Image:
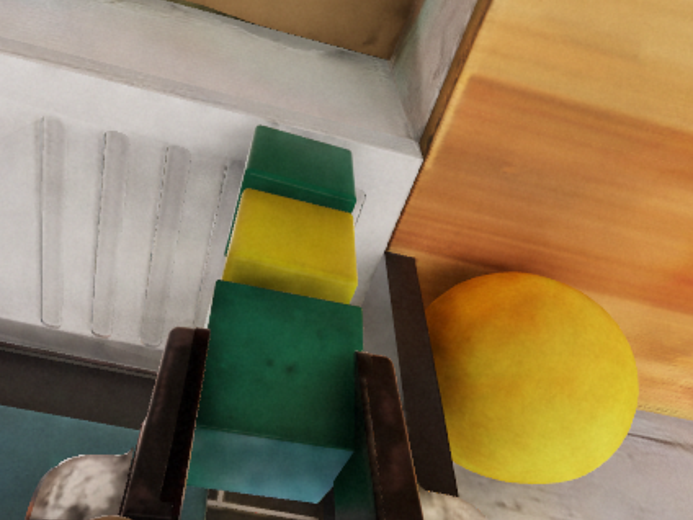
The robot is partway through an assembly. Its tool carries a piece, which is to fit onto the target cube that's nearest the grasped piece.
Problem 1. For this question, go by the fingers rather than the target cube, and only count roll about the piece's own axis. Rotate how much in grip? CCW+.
+4°
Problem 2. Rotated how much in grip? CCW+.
-4°
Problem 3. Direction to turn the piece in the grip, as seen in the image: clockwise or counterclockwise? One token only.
counterclockwise
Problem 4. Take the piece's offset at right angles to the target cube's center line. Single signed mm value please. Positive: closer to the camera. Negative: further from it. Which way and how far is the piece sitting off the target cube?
5
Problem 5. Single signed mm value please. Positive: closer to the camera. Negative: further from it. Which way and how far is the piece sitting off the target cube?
5
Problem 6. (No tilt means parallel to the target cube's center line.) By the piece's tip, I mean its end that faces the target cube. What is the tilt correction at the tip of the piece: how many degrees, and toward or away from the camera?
13° away from the camera
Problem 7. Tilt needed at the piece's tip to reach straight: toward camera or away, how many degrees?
Away, 13°
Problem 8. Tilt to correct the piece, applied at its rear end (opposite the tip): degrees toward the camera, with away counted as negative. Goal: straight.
13°
